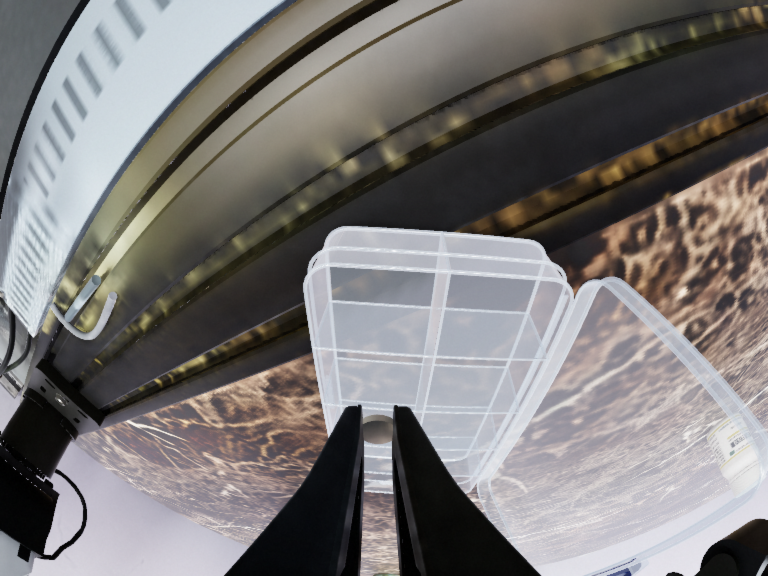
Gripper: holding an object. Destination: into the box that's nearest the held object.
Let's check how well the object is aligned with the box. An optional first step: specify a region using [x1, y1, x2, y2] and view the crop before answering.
[260, 310, 500, 550]
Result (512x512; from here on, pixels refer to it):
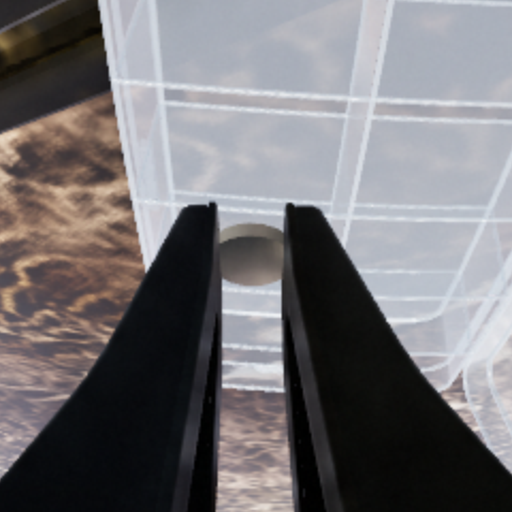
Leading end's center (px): [251, 243]
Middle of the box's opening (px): [240, 254]
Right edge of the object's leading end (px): [292, 245]
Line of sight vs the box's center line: 59 deg
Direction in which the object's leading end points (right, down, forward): [0.00, -0.46, 0.89]
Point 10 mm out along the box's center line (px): [234, 310]
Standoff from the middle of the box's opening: 2.1 mm
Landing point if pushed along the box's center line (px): [253, 231]
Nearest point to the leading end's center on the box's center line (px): [239, 265]
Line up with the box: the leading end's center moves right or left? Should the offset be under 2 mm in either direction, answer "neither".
neither
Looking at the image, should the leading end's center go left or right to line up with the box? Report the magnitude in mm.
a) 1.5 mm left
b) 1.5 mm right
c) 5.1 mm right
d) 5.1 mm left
a
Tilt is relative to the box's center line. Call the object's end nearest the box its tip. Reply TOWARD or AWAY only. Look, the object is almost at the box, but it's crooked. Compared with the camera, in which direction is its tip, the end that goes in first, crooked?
AWAY
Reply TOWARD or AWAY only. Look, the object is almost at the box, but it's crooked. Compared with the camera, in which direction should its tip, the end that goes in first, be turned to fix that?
TOWARD
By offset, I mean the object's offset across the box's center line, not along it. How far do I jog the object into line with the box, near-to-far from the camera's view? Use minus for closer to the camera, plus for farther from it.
+7.0 mm
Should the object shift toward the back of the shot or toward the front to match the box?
Toward the back
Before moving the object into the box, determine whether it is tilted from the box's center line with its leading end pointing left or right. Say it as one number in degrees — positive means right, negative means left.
-3
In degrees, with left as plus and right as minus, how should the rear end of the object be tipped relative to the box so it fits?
+3°
